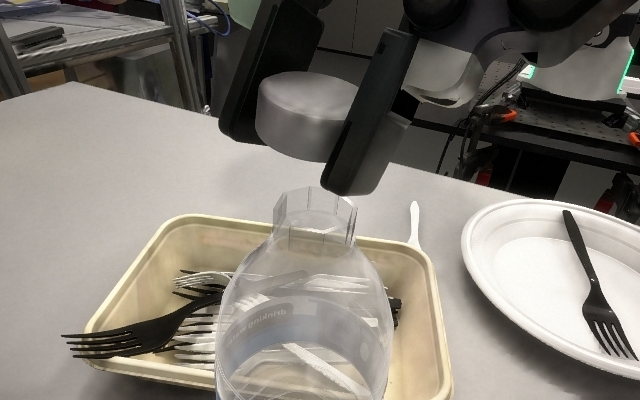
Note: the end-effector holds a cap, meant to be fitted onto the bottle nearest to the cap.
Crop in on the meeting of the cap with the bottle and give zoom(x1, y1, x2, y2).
zoom(220, 60, 430, 270)
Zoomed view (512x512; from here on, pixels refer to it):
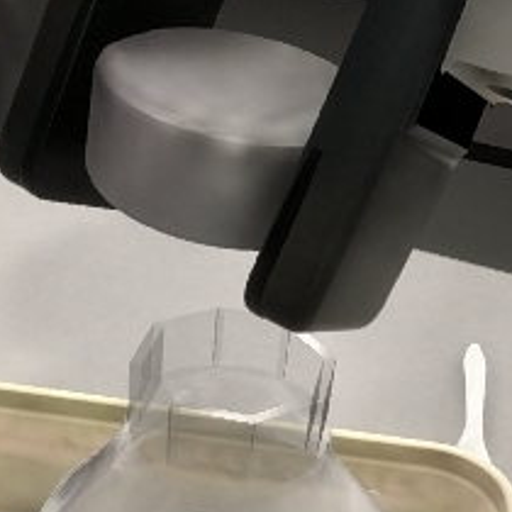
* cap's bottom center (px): [221, 182]
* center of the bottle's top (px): [235, 360]
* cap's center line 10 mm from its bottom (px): [237, 96]
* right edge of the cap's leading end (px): [354, 206]
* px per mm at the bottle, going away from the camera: 4.7
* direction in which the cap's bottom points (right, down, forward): [-0.18, 0.80, 0.58]
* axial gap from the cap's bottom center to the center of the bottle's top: 20.4 mm
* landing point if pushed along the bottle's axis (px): [209, 340]
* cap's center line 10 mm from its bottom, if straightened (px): [227, 93]
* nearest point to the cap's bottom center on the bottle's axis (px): [249, 199]

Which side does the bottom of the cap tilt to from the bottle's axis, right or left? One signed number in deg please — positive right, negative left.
-6

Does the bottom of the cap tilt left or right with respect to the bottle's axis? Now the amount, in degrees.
left, 6°

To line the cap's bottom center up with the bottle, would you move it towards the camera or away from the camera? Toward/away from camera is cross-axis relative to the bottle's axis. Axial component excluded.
towards

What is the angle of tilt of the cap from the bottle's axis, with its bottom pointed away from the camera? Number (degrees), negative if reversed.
+3
